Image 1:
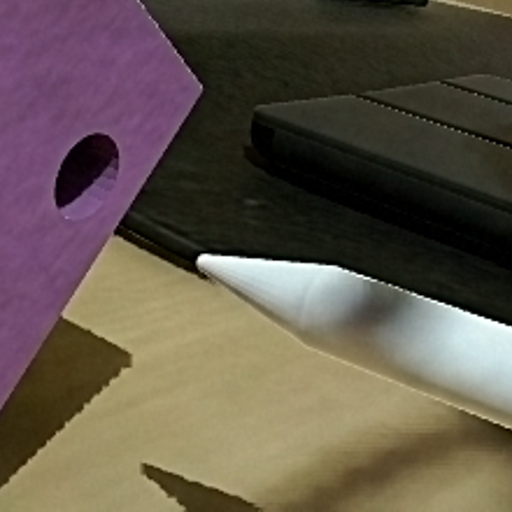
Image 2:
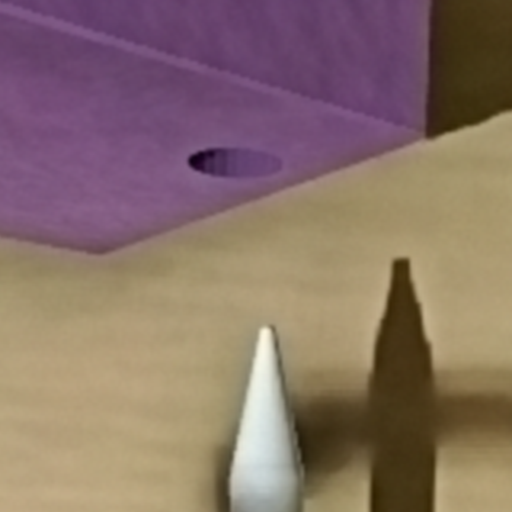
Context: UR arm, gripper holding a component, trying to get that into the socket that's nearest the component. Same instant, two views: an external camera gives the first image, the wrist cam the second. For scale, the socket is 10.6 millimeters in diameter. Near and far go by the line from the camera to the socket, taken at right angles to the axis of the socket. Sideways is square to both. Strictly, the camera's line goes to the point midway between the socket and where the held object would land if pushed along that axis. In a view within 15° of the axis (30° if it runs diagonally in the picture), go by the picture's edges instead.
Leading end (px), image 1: (199,260)
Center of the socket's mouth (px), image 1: (87,176)
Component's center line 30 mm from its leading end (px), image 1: (432,347)
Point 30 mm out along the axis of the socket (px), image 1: (292,265)
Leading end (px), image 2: (267,325)
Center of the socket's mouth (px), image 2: (235,163)
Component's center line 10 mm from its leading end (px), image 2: (267,414)
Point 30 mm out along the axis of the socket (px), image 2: (234,449)
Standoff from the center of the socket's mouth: 15.6 mm
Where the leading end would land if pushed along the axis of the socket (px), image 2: (269,179)
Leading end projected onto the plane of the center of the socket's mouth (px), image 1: (101,216)
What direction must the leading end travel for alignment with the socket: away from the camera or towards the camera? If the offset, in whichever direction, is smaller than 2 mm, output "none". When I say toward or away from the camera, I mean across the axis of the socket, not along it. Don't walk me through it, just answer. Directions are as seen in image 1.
Towards
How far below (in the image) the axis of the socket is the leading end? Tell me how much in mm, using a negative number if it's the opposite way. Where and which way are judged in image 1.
+3.6
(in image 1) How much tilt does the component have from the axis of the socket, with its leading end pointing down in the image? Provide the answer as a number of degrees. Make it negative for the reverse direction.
+3
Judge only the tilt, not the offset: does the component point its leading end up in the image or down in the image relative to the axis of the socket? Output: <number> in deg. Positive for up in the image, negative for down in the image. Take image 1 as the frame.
-3
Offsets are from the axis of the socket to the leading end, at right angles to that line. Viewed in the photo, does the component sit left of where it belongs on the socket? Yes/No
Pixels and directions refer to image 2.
No
